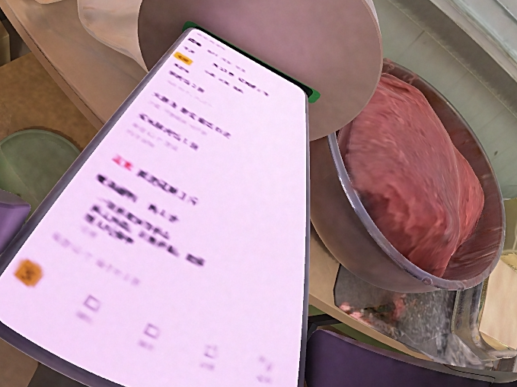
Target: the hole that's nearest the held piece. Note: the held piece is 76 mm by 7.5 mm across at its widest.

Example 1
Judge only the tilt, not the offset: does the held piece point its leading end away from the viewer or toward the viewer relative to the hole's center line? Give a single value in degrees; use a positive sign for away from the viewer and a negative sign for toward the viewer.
13
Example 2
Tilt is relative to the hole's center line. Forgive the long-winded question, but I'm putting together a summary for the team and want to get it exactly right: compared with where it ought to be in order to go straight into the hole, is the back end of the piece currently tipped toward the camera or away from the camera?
Toward
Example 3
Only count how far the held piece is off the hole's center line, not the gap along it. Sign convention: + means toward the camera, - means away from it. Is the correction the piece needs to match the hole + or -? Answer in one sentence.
The correction is -.
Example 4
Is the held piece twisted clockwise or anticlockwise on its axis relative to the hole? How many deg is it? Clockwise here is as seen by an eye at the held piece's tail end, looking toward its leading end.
0°
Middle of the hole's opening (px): (252, 64)
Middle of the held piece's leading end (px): (247, 62)
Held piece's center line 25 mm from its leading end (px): (241, 84)
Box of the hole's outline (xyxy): [188, 24, 315, 100]
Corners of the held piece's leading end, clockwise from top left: (196, 26), (303, 87), (297, 96), (190, 35)
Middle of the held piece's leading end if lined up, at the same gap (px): (251, 66)
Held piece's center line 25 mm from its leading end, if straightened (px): (236, 92)
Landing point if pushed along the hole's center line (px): (248, 60)
